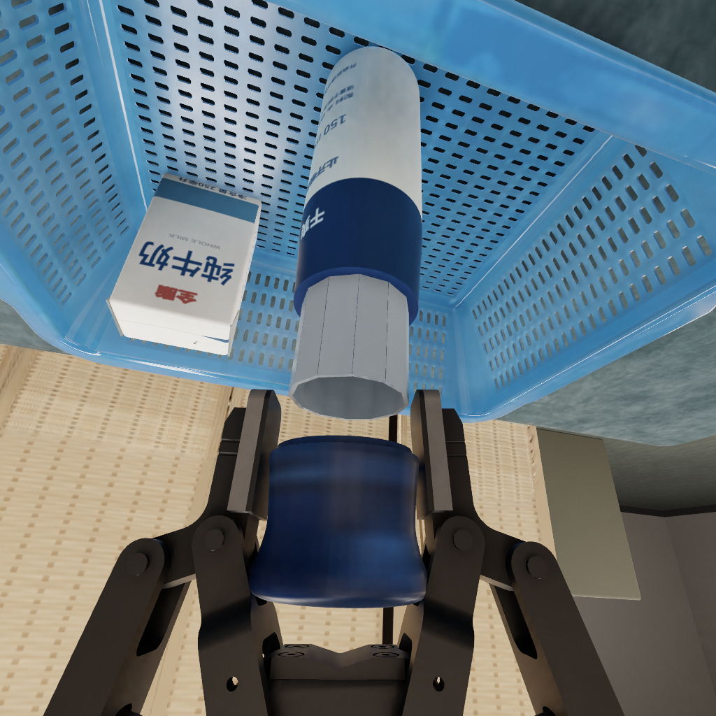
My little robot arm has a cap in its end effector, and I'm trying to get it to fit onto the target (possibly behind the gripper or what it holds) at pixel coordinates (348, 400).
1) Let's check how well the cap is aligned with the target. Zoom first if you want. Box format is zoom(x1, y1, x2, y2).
zoom(170, 326, 560, 716)
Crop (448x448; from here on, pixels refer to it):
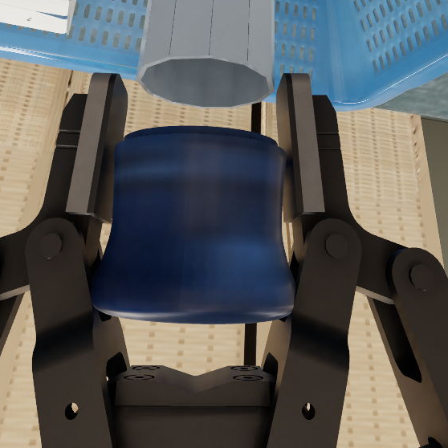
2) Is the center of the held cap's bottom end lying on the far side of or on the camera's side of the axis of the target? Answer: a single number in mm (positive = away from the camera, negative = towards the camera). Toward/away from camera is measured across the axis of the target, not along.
2.7
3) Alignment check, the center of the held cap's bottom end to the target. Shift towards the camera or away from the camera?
towards
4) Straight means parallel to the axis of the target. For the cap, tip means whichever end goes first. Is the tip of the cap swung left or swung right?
It's swung left.
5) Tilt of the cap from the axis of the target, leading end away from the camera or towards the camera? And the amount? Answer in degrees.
3° towards
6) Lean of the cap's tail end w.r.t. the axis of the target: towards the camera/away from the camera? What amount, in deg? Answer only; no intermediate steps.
3° away
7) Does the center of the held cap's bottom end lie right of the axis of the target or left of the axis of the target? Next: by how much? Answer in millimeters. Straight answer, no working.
0.0 mm
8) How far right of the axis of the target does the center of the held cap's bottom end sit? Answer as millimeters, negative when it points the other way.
0.0
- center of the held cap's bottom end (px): [200, 144]
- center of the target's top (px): [205, 85]
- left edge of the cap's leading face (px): [123, 141]
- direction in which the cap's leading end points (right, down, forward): [0.03, -0.90, 0.43]
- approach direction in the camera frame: [0.06, -0.88, 0.47]
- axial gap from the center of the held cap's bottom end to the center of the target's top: 16.0 mm
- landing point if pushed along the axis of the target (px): [205, 89]
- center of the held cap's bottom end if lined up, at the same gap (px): [201, 142]
